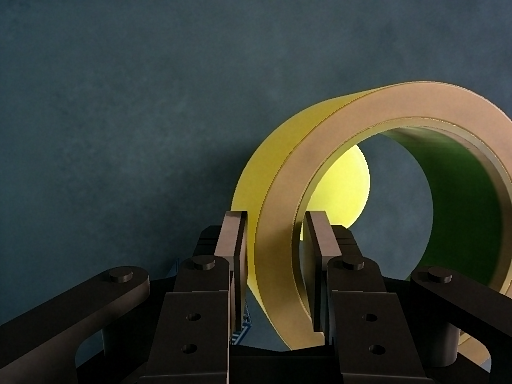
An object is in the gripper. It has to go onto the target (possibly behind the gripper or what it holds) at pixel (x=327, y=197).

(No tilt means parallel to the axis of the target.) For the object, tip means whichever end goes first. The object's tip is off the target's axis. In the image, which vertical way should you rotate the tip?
Up
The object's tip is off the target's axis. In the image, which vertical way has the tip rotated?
Down
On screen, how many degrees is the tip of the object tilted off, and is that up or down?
8.2°, down
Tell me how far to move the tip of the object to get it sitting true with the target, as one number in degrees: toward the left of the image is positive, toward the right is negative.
-2.6°
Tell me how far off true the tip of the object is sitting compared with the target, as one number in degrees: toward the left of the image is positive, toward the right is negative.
2.6°
